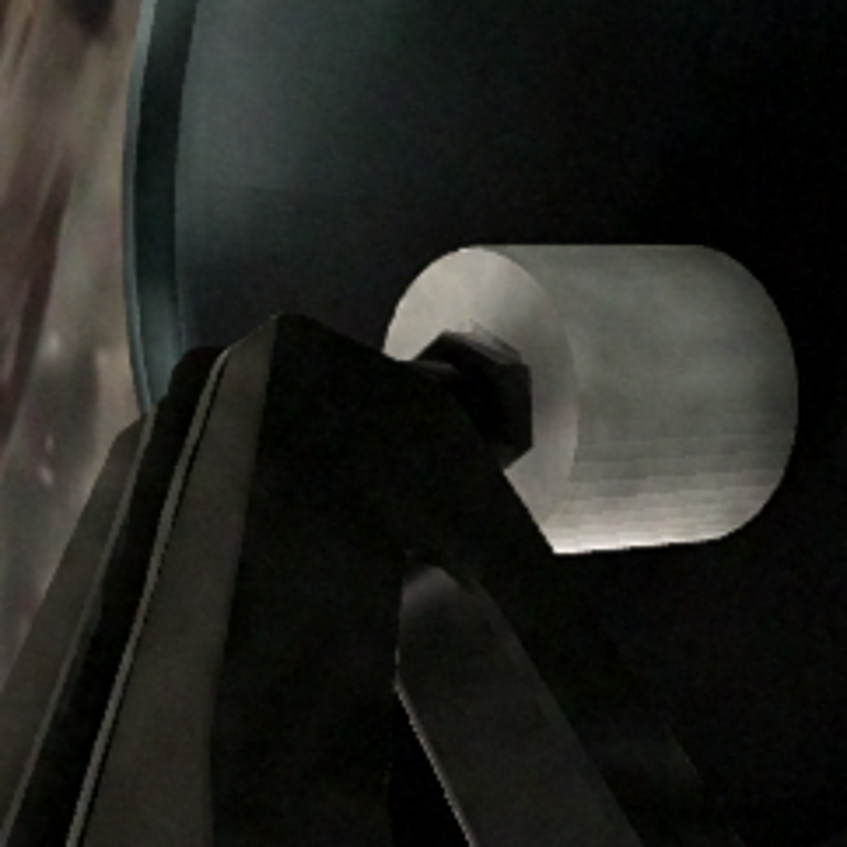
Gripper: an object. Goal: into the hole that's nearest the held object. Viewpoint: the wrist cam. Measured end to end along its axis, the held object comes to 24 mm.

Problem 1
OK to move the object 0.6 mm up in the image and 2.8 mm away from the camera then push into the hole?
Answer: Not yet. Tilt the object's rear end 3° down in the image and 12° away from the camera, pivoting on its leading end. Then make that move, and slide it straight in.
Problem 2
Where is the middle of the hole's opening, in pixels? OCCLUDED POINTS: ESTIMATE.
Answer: (474, 403)
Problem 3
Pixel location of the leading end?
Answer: (483, 411)
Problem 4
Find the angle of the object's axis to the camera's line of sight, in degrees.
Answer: 38
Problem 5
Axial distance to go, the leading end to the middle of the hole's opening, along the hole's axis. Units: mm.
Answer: 1.7 mm
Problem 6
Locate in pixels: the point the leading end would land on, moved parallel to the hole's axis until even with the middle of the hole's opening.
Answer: (505, 410)
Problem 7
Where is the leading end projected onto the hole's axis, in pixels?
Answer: (452, 404)
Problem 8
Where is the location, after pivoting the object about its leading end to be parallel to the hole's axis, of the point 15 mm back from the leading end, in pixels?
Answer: (275, 422)
